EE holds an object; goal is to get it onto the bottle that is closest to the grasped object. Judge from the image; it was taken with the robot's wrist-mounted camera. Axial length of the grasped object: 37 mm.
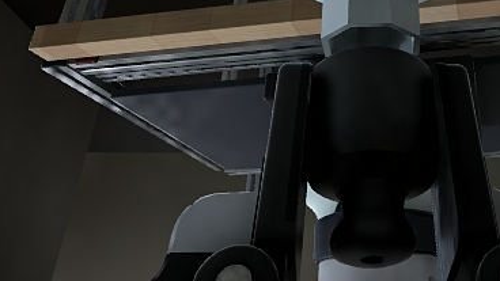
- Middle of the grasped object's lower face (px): (371, 81)
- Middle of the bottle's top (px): (371, 46)
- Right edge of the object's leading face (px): (434, 81)
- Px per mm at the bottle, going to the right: 4.6
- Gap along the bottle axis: 6.1 mm
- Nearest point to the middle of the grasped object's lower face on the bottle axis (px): (371, 72)
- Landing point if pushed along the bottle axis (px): (371, 56)
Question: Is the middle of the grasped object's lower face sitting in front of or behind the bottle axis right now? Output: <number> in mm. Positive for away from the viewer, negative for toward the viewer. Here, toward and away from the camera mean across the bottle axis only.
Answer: 4.9
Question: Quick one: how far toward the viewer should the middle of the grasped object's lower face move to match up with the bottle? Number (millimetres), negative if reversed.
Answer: 4.9
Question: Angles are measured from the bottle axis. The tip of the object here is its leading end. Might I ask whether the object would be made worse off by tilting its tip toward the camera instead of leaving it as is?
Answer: No
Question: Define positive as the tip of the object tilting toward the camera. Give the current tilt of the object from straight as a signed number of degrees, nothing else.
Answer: -10.7
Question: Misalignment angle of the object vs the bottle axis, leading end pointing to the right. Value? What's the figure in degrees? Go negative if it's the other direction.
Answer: -0.5
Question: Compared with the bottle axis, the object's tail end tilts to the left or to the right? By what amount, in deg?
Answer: Right, 0.5°
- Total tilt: 10.8°
